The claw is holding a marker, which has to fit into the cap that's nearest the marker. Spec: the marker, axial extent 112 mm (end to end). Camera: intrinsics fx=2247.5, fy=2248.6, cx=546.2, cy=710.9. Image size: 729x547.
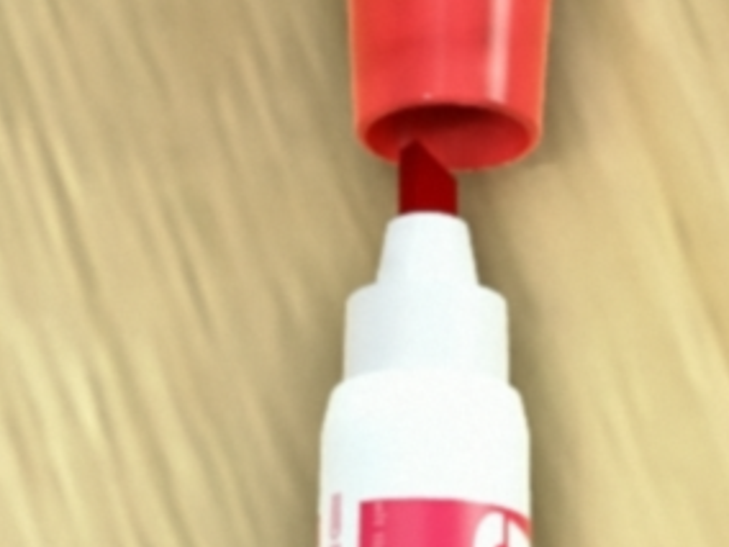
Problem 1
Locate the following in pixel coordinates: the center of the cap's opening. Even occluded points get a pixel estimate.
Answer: (447, 137)
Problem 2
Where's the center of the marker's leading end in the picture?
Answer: (420, 148)
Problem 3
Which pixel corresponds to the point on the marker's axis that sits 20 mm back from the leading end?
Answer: (417, 388)
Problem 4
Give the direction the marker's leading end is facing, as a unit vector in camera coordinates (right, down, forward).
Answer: [0.00, -0.99, 0.15]
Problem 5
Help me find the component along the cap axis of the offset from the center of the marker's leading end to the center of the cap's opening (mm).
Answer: 1.1 mm
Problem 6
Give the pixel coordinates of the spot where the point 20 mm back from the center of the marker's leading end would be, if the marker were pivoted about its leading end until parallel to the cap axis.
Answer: (416, 388)
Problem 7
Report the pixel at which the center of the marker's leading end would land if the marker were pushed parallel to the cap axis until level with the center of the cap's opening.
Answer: (420, 135)
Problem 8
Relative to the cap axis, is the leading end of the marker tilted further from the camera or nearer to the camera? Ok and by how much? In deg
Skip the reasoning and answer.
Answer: 0°
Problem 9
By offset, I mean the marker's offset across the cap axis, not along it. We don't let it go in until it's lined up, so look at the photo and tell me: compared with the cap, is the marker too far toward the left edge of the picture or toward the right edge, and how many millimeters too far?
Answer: Toward the left edge, 2.2 mm
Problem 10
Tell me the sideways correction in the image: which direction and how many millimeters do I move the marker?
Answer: Right, 2.2 mm
